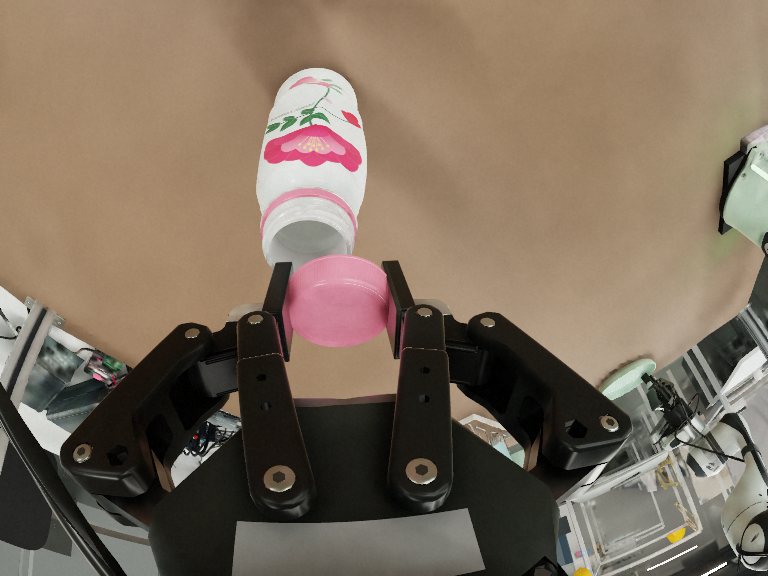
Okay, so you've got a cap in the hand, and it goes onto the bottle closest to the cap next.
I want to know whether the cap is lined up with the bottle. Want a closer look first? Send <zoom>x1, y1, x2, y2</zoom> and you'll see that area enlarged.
<zoom>210, 120, 460, 370</zoom>
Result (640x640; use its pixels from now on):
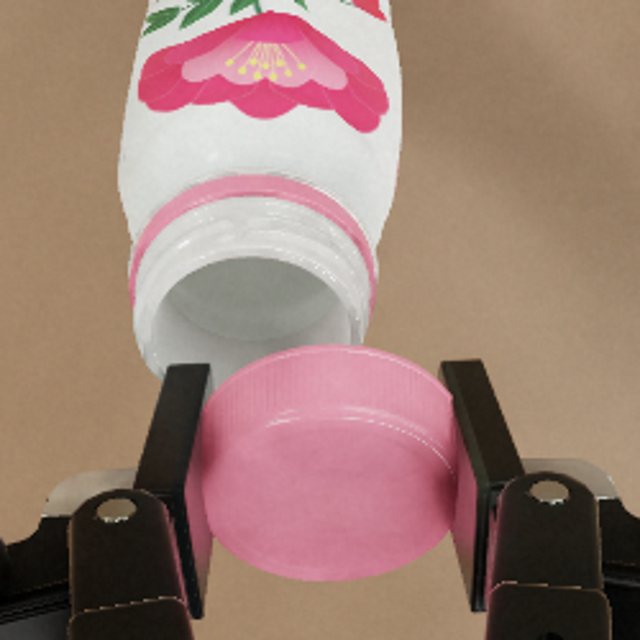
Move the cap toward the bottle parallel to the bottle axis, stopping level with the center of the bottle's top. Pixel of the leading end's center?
(325, 388)
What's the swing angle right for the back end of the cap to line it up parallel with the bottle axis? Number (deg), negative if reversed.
1
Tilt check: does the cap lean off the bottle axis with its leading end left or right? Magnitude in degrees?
1° right
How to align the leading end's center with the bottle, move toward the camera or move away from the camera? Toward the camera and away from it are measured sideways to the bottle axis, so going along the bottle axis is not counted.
toward
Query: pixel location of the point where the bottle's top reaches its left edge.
(139, 343)
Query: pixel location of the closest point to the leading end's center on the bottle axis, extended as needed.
(250, 397)
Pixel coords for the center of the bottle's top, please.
(251, 339)
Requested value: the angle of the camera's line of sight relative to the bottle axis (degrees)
40
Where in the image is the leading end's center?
(329, 446)
